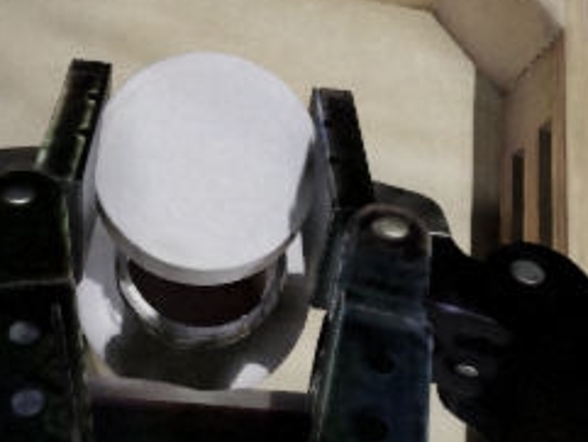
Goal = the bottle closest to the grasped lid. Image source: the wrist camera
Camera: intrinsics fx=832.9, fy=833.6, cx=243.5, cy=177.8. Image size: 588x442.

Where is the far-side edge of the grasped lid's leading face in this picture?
(226, 79)
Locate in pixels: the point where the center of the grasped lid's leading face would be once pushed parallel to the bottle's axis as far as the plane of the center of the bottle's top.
(196, 214)
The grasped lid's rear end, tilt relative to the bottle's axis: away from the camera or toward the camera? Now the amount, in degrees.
toward, 2°
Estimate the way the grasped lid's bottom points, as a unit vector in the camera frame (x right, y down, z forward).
[-0.11, 0.31, 0.94]
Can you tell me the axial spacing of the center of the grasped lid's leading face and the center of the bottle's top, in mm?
23 mm
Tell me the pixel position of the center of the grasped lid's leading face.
(203, 176)
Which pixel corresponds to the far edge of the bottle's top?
(221, 172)
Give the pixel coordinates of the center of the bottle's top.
(203, 250)
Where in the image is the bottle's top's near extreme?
(184, 334)
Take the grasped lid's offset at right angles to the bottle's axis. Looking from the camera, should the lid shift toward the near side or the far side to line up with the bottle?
Near side
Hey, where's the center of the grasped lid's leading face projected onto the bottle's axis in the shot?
(212, 217)
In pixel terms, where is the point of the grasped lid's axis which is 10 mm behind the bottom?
(207, 158)
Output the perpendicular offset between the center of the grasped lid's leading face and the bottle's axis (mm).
8 mm
